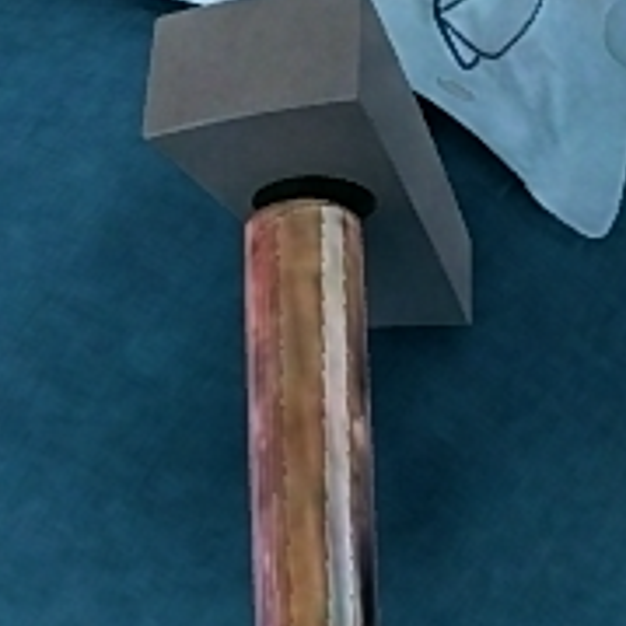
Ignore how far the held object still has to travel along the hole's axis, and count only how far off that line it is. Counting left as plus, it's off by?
2.4 mm
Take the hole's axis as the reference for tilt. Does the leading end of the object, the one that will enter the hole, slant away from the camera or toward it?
away
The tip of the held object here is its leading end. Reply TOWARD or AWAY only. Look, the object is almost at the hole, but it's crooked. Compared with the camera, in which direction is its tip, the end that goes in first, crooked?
AWAY
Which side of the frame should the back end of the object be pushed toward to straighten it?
Left
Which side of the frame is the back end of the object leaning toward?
Right
